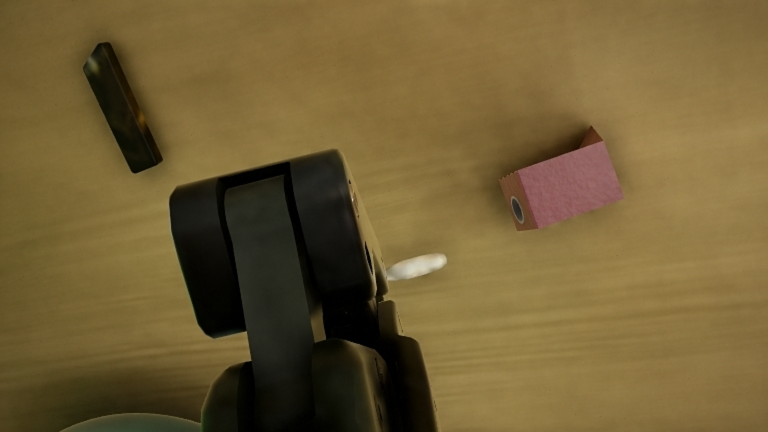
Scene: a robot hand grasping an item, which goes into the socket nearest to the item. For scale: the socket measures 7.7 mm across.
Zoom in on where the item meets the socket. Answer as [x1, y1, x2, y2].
[370, 160, 550, 340]
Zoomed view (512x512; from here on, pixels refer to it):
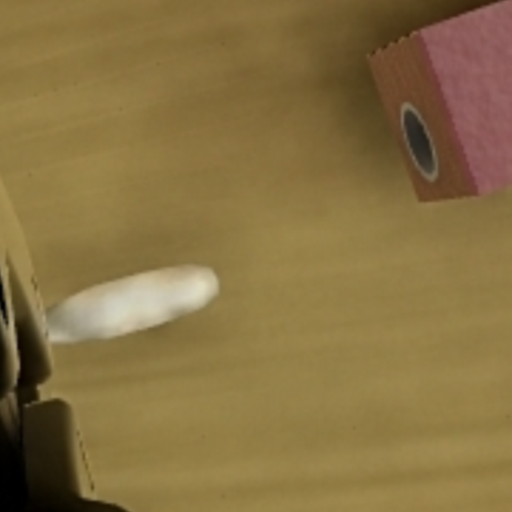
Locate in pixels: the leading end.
(218, 279)
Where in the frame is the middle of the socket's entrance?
(418, 142)
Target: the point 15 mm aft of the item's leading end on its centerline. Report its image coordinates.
(92, 314)
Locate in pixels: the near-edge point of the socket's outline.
(428, 137)
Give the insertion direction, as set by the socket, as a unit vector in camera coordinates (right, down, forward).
[0.94, -0.33, 0.07]
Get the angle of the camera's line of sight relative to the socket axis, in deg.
74°
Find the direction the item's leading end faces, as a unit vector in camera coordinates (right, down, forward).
[0.96, -0.27, 0.05]
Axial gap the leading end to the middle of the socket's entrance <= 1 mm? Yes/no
no
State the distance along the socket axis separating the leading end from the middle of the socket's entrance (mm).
25.5 mm
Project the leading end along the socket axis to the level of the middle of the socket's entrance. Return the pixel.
(424, 206)
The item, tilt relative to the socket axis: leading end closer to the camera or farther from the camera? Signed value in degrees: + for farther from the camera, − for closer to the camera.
-1
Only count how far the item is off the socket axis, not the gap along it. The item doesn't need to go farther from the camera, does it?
No, it doesn't.
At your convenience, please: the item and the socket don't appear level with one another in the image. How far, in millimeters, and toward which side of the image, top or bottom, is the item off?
Toward the bottom, 7.1 mm
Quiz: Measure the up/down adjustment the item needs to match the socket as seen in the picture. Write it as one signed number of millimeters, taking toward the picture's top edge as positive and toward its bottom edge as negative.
+7.1 mm
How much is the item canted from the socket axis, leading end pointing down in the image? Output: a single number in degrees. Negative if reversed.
4
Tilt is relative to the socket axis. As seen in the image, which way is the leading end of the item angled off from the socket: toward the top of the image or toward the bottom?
bottom
